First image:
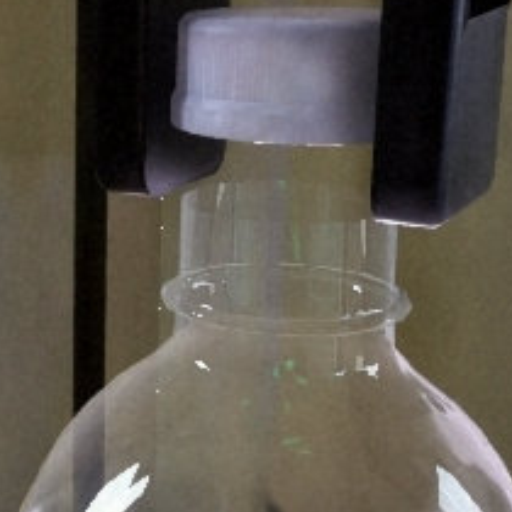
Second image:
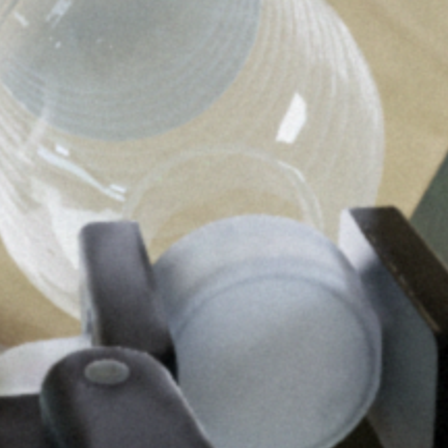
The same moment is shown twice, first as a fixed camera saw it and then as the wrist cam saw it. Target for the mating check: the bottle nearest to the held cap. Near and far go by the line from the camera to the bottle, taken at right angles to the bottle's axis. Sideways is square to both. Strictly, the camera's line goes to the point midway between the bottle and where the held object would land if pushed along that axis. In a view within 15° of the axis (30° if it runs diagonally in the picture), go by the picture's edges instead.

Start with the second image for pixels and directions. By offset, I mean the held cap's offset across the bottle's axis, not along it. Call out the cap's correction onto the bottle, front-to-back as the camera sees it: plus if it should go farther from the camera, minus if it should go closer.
-2.2 mm
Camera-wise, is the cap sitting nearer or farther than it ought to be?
farther
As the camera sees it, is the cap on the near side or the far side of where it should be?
the far side
